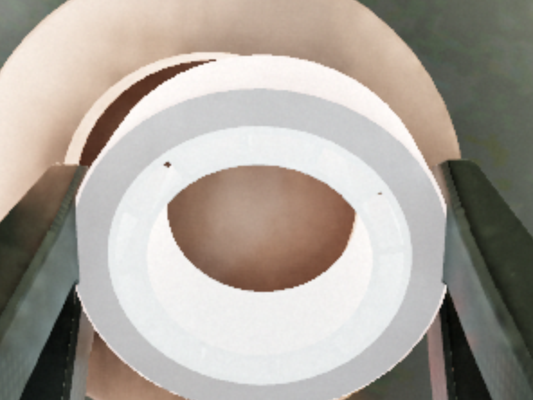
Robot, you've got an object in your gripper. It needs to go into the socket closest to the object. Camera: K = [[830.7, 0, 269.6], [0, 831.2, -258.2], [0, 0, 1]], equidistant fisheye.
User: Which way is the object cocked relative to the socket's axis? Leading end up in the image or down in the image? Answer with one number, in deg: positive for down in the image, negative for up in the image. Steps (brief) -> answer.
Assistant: Leading end at (262, 210)
10 mm back along its center line: (260, 240)
If it were straight, that would be at (262, 216)
The difference has a component of 23.8 px down in the image
At about 7.83 px/mm, that's 23.8 / 7.83 = 3.0 mm
Its tail end leans asin(3.0 / 10) = 17° that way, so its leading end points up in the image
Answer: -17
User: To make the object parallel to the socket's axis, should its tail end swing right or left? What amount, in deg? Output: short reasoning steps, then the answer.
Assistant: Leading end at (262, 210)
10 mm back along its center line: (260, 240)
If it were straight, that would be at (262, 216)
The difference has a component of 1.3 px left
At about 8.33 px/mm, that's 1.3 / 8.33 = 0.2 mm
Its tail end leans asin(0.2 / 10) = 1° that way, so its leading end points right
Answer: Right, 1 deg
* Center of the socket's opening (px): (210, 198)
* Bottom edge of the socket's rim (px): (210, 342)
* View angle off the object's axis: 22 deg
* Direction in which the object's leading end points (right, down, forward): [0.01, 0.18, 0.98]
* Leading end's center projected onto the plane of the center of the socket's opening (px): (262, 203)
